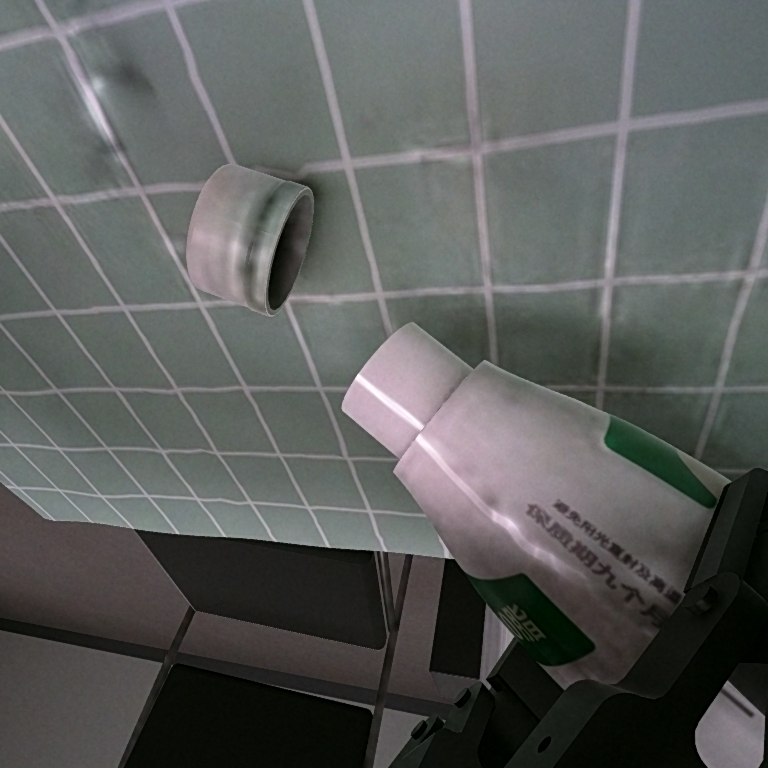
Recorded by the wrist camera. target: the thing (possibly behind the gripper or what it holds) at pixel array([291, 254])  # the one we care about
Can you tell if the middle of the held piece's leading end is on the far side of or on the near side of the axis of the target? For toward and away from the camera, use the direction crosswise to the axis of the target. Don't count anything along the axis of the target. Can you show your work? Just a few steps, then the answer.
Leading end at (379, 367), target at (291, 254)
Gap along the axis ≈ 34.6 mm
Pushed straight in, it lands at (256, 324)
Its miss has a component of 11.9 px to the near side
Scale that way ≈ 0.91 px/mm
Offset = 11.9 / 0.91 = 13.1 mm
Answer: near side
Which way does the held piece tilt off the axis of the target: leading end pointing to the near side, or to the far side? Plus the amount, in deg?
far side, 14°
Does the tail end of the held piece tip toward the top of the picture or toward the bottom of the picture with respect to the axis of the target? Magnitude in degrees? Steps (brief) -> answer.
Leading end at (379, 367)
50 mm back along its center line: (532, 492)
If it were straight, that would be at (556, 429)
The difference has a component of 61.0 px toward the bottom of the picture
At about 3.84 px/mm, that's 61.0 / 3.84 = 15.9 mm
Its tail end leans asin(15.9 / 50) = 19° that way, so its leading end points toward the top of the picture
Answer: down, 19°
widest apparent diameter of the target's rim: 120 px
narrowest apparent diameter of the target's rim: 29 px
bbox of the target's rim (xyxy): [268, 194, 311, 310]
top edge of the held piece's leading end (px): (413, 322)
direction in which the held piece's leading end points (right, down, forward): [-0.76, -0.62, 0.18]
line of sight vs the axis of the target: 77°
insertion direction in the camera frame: [-0.94, -0.33, -0.01]
